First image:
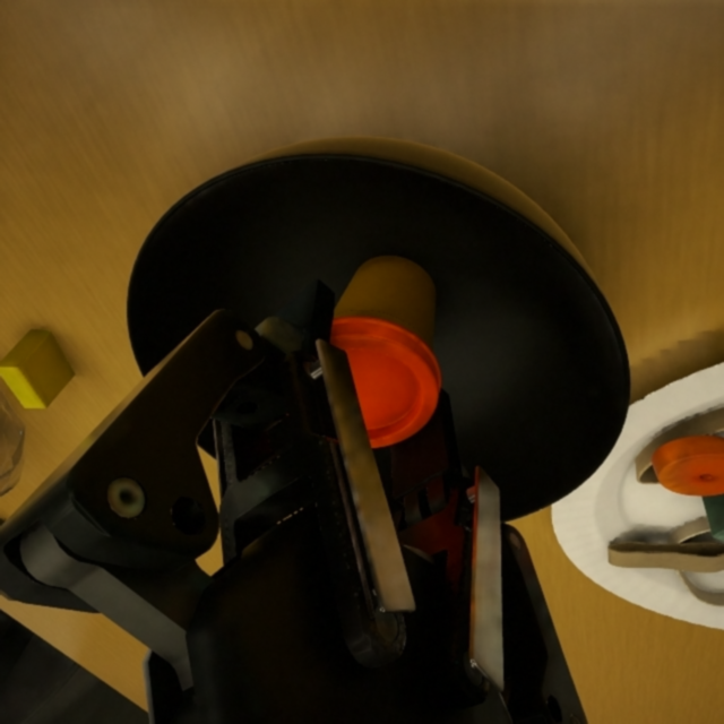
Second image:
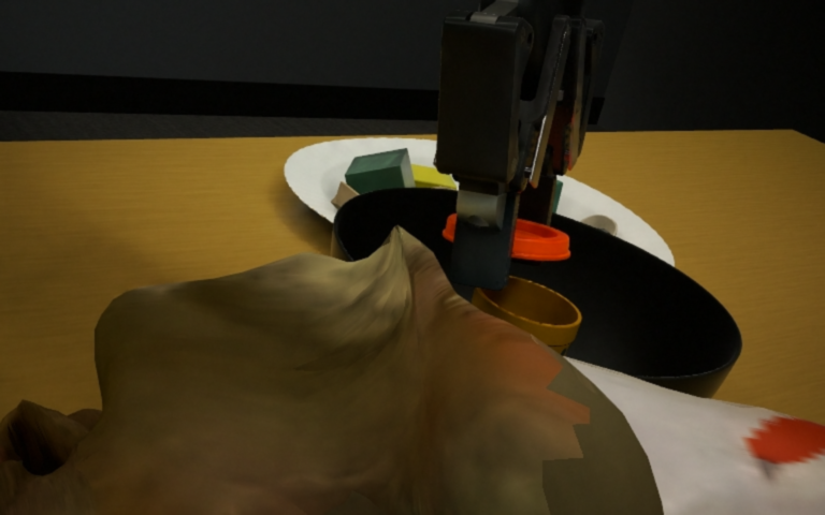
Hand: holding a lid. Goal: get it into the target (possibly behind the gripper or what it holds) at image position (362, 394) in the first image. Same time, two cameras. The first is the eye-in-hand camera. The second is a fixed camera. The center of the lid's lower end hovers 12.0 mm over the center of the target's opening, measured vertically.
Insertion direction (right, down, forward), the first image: [0.20, -0.67, 0.72]
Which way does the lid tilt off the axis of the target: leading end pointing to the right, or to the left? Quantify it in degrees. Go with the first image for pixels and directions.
Left, 11°
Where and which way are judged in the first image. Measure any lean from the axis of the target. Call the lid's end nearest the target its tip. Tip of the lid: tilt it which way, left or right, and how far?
11° to the right
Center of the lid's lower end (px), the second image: (506, 245)
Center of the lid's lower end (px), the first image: (358, 380)
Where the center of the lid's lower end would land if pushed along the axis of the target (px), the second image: (498, 273)
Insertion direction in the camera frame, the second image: [-0.25, 0.90, 0.35]
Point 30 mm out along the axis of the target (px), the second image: (559, 208)
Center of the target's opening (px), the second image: (537, 276)
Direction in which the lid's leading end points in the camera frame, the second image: [-0.17, 0.97, 0.18]
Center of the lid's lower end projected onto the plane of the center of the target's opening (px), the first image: (365, 355)
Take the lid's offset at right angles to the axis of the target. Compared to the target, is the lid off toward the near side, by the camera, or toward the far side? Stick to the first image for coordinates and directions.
Toward the near side, 18 mm.
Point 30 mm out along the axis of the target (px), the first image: (343, 462)
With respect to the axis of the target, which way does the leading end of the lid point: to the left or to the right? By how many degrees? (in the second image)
Right, 6°
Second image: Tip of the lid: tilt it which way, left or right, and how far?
6° to the left
